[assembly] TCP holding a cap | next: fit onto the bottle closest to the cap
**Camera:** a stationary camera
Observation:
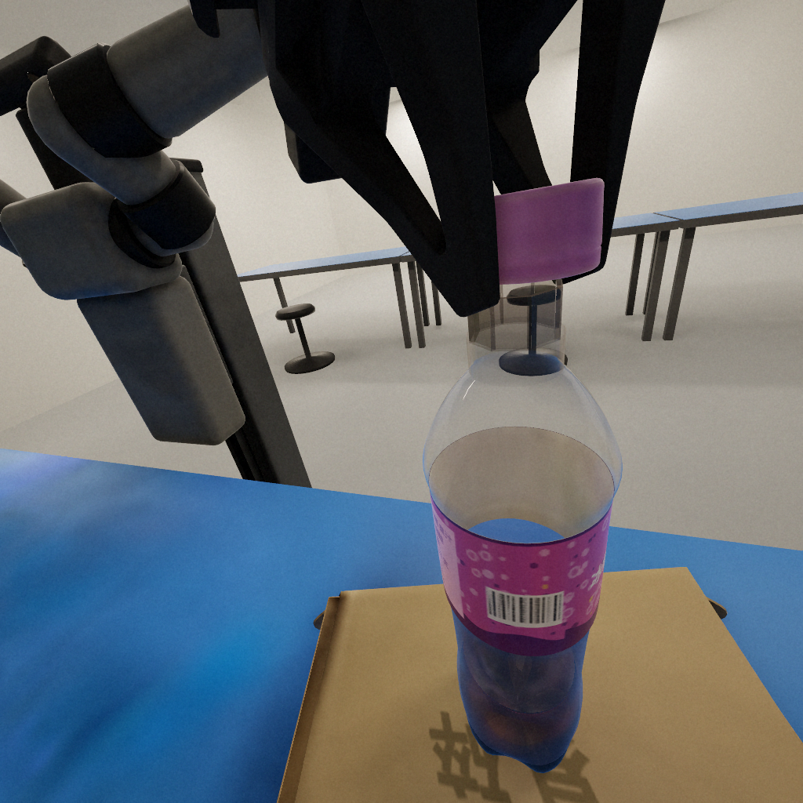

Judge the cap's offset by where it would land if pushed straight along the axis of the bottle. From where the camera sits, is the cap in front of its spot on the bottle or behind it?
in front
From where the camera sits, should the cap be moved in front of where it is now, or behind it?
behind
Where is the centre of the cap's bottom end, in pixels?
(528, 270)
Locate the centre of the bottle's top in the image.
(513, 286)
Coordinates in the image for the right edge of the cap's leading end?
(598, 262)
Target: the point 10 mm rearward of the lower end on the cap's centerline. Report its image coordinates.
(529, 224)
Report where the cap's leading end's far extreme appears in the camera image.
(527, 260)
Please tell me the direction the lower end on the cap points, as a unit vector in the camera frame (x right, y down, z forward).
[0.15, 0.87, 0.46]
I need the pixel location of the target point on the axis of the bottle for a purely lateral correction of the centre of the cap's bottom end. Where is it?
(513, 269)
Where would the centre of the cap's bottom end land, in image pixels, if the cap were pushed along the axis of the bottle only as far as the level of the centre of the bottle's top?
(528, 288)
